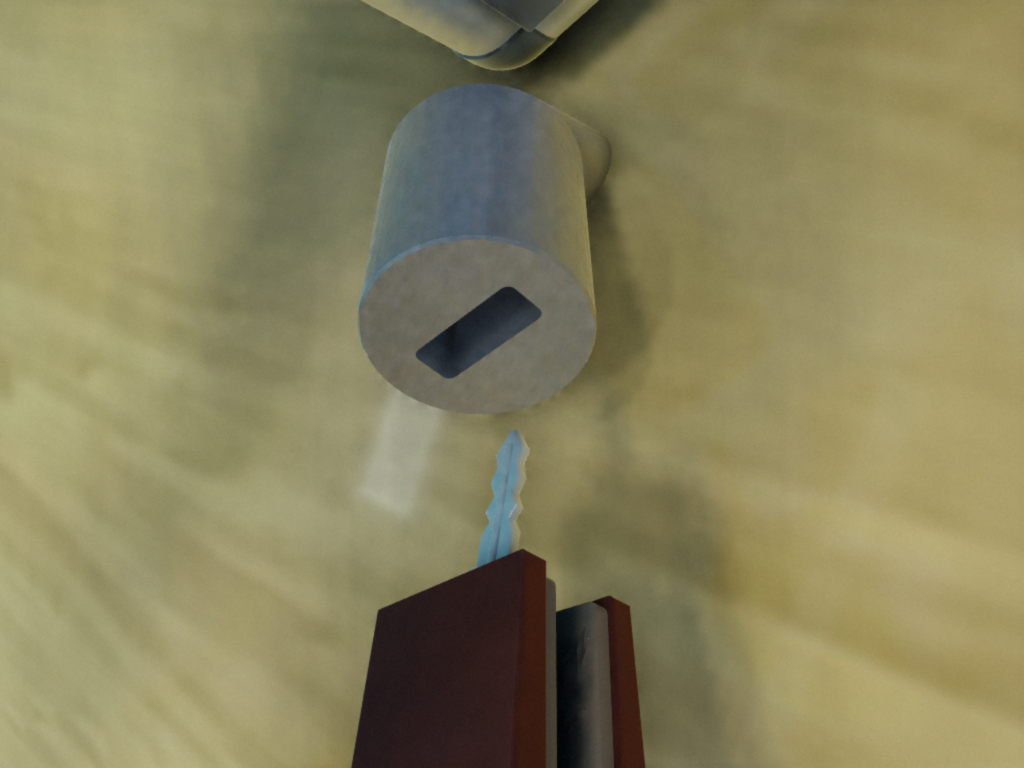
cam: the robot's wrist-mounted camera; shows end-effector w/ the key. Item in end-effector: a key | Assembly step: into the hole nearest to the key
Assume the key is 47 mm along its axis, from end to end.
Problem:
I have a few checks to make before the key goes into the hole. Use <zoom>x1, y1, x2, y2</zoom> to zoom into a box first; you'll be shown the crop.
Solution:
<zoom>340, 230, 770, 660</zoom>
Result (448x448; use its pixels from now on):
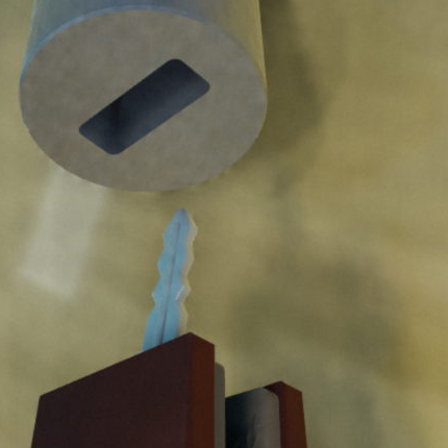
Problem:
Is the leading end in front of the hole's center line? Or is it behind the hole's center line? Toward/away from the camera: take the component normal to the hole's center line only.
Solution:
behind
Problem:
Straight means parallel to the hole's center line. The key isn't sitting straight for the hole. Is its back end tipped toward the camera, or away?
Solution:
Away
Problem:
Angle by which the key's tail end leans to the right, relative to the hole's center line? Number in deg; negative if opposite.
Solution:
-7
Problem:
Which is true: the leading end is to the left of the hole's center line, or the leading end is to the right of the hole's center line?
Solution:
right
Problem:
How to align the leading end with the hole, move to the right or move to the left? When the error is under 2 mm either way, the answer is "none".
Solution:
left
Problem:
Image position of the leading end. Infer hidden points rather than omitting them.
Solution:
[183, 210]
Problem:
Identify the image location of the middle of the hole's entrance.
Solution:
[143, 109]
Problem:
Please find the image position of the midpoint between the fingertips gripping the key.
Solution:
[168, 401]
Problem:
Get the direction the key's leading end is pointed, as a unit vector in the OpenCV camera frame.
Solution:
[0.13, -0.85, 0.52]
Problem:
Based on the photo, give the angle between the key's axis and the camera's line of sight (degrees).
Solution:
62
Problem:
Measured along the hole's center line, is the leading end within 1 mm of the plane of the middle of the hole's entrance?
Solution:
no
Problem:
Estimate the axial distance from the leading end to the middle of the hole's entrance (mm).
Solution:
8.7
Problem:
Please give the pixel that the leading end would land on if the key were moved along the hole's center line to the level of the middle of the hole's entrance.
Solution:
[183, 160]
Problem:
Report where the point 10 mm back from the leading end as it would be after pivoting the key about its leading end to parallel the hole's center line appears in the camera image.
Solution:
[183, 275]
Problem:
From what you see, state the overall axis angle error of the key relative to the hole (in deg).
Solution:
15
